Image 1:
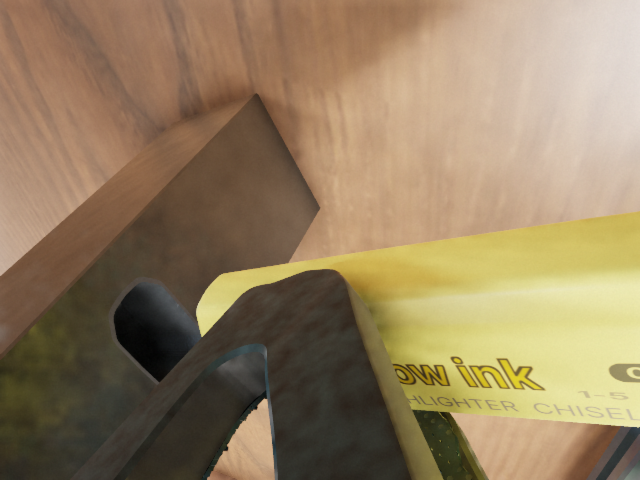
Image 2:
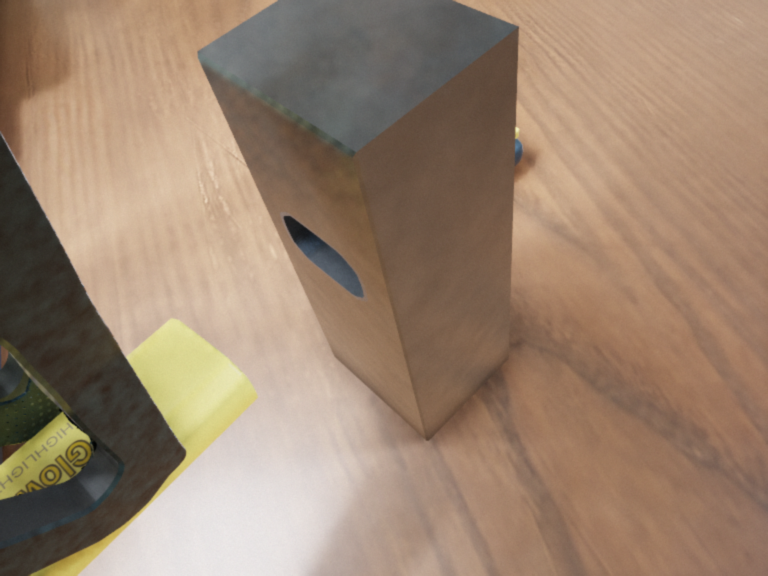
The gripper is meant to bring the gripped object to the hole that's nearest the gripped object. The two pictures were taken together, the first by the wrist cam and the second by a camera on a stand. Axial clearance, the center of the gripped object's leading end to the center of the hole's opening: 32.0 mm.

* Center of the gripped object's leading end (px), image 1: x=250, y=336
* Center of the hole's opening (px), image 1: x=163, y=336
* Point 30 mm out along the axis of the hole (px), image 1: x=268, y=336
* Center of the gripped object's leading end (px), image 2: x=214, y=356
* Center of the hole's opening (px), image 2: x=322, y=256
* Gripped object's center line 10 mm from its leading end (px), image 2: x=174, y=393
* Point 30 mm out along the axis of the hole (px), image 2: x=215, y=344
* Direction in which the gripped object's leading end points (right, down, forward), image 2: [0.63, -0.64, 0.43]
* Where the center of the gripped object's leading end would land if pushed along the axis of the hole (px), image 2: x=334, y=256
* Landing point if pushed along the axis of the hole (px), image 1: x=135, y=336

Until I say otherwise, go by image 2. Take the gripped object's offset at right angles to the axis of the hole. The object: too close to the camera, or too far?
Too close

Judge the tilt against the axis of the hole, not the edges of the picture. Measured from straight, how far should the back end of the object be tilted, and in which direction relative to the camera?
7.8°, away from the camera

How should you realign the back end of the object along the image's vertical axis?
Tilt it up

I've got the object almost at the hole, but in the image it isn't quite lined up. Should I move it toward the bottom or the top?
top

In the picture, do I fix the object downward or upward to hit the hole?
Fix it upward in the picture.
